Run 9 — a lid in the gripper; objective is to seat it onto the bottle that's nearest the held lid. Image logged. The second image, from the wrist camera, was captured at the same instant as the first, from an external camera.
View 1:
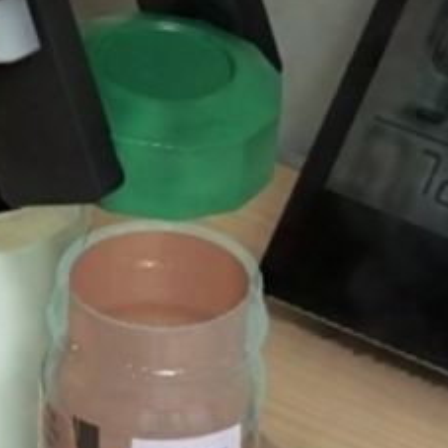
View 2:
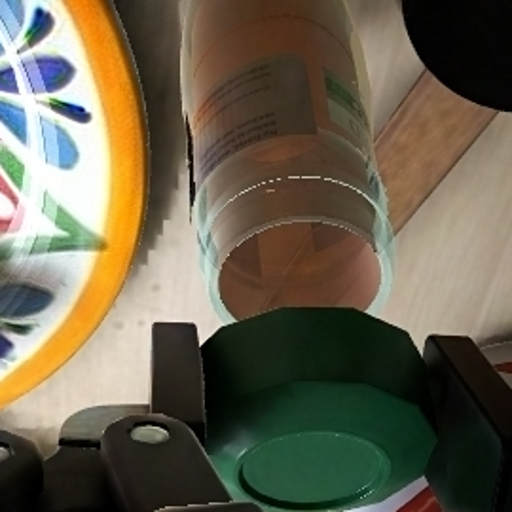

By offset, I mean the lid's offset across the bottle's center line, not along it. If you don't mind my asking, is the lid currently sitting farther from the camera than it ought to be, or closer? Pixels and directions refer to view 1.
closer

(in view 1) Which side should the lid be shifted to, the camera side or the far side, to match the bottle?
The far side, 1.1 mm.

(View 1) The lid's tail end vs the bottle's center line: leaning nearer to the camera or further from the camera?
Nearer

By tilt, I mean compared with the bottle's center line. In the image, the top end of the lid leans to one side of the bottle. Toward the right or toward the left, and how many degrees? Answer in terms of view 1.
Toward the right, 4.9°

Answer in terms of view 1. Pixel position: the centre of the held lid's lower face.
[152, 149]

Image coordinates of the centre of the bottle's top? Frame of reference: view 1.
[159, 274]

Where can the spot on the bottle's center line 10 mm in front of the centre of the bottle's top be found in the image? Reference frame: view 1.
[161, 224]

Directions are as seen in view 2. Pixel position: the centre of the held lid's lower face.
[301, 382]

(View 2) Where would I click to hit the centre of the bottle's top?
[299, 286]

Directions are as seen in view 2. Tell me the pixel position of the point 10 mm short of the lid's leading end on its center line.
[307, 433]

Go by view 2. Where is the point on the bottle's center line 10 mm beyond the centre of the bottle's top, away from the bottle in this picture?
[304, 324]

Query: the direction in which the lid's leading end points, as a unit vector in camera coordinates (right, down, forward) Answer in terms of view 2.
[0.02, -0.74, 0.67]

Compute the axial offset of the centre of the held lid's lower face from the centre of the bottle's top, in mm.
25.2 mm

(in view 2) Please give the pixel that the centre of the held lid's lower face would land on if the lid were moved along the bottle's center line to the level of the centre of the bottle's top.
[289, 281]

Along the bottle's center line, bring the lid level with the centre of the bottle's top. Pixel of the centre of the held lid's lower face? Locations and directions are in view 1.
[146, 277]

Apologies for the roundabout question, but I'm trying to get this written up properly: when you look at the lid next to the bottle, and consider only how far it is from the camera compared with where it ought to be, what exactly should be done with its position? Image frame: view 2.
Move it farther from the camera

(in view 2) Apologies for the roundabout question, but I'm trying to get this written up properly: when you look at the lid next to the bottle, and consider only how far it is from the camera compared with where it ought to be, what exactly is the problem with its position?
It's too close to the camera
